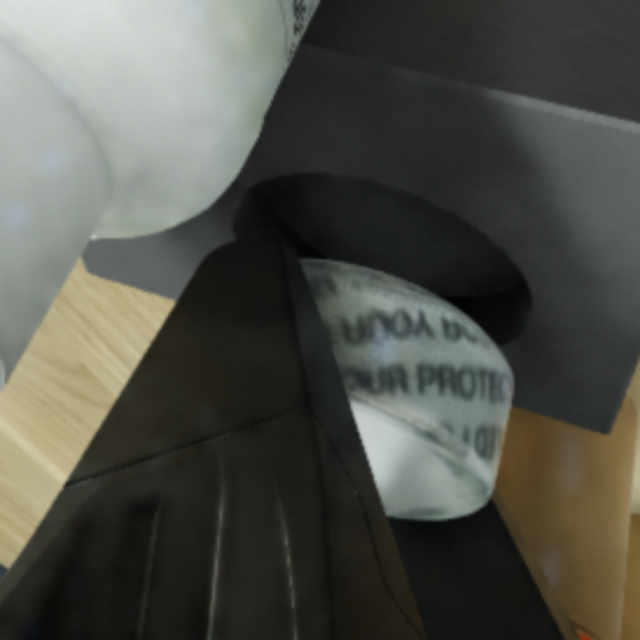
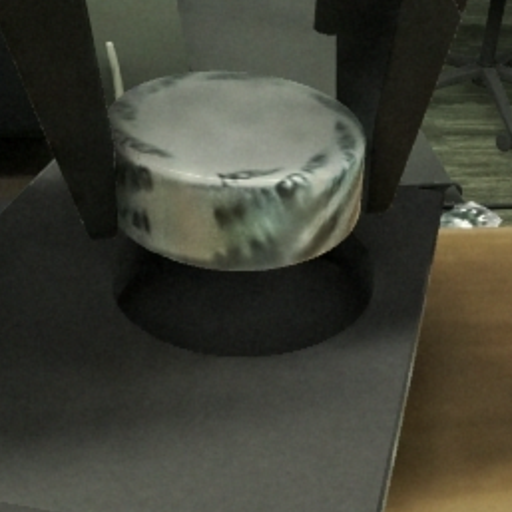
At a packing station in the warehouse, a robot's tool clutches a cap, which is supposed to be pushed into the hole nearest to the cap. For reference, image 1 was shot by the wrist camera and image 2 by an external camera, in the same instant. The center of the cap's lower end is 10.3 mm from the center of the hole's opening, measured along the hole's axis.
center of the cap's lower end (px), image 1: (365, 332)
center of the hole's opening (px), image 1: (376, 270)
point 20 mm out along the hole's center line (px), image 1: (330, 406)
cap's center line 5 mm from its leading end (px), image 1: (355, 368)
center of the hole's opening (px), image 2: (247, 267)
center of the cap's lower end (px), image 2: (237, 209)
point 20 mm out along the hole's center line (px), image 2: (250, 165)
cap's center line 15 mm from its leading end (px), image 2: (241, 126)
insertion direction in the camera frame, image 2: [-0.15, 0.82, 0.54]
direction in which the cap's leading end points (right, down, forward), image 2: [-0.16, 0.84, 0.51]
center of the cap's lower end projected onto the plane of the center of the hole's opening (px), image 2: (236, 259)
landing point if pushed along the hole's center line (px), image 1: (388, 265)
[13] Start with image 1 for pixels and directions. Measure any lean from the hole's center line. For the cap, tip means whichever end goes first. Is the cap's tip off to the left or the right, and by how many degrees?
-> The left, 2°
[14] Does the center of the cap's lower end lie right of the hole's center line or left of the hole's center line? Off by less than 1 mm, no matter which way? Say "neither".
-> right
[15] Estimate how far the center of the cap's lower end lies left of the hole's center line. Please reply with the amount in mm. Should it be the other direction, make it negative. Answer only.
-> -1.2
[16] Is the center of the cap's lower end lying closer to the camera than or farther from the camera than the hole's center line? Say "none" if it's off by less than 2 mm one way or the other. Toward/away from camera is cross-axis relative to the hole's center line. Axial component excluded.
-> closer
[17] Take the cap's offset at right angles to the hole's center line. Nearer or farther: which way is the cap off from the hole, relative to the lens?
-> Nearer
